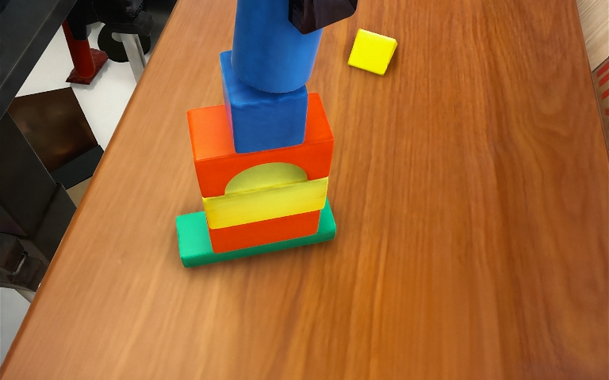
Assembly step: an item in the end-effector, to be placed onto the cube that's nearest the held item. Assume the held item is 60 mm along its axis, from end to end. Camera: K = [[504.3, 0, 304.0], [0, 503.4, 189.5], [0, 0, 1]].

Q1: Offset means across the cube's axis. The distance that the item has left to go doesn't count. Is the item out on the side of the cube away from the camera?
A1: No

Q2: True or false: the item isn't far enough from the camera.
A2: True

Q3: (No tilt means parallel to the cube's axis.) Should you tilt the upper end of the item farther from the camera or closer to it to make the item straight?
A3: closer

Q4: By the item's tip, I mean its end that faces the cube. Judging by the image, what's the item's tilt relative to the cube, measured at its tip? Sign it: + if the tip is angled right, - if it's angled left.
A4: -8°

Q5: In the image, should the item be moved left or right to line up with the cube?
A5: Left
